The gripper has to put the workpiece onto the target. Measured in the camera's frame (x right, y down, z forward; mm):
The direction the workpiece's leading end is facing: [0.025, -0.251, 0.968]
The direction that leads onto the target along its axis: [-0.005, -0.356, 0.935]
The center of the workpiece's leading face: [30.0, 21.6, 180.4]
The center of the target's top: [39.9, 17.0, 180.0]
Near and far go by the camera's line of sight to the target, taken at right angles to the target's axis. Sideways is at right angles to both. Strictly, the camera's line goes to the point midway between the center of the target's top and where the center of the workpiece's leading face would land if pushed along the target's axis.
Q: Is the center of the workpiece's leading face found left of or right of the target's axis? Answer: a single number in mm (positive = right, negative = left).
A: -10.9
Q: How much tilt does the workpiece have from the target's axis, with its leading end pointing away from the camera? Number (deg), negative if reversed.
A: 6
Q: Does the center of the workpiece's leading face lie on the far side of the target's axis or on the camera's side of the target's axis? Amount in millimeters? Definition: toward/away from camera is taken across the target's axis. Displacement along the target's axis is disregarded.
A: Far side, 0.1 mm
